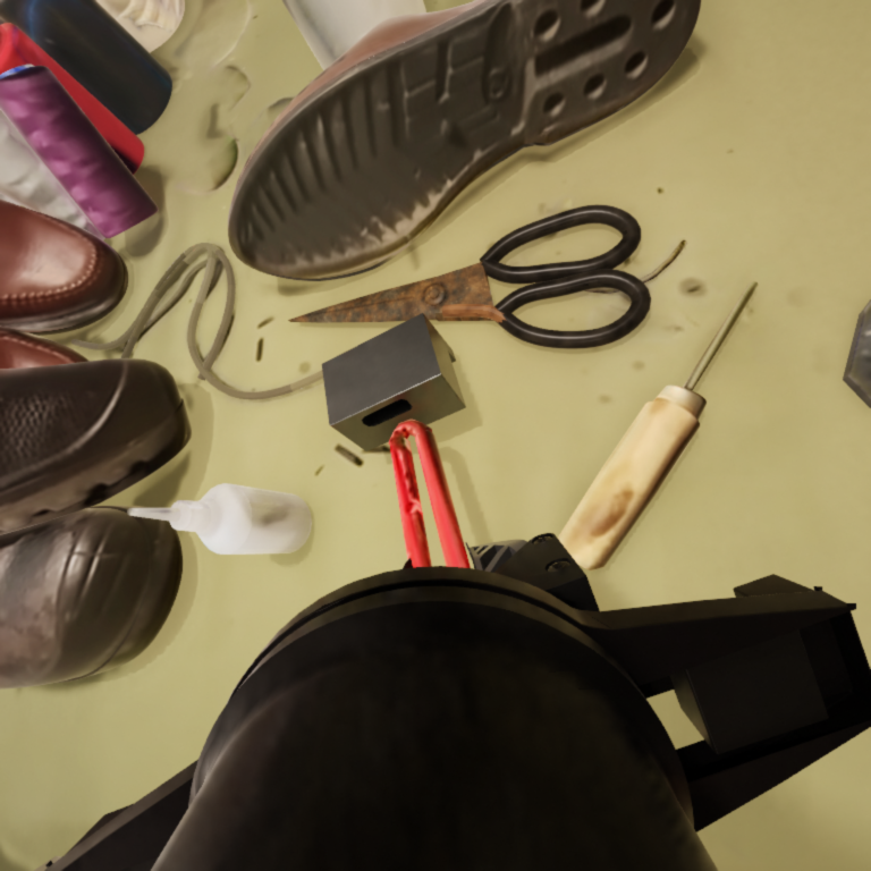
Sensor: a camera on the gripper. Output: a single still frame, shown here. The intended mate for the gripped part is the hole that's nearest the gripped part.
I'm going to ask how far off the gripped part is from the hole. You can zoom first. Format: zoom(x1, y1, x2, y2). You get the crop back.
zoom(300, 300, 550, 550)
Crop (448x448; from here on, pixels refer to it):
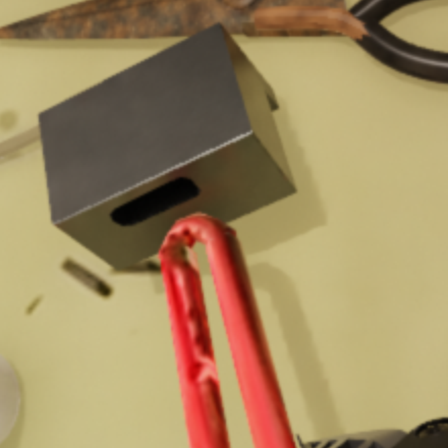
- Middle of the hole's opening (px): (153, 203)
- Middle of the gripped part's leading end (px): (190, 217)
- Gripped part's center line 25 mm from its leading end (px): (207, 303)
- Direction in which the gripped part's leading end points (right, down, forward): [-0.20, -0.87, 0.45]
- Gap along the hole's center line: 3.2 mm
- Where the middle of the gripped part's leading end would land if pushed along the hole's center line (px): (187, 207)
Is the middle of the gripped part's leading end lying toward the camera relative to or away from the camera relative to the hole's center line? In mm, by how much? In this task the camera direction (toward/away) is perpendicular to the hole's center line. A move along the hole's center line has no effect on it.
5.2 mm away
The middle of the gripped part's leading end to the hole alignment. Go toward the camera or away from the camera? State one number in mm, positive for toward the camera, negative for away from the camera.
5.2
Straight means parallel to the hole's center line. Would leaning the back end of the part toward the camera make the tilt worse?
No
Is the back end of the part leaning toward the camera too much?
No
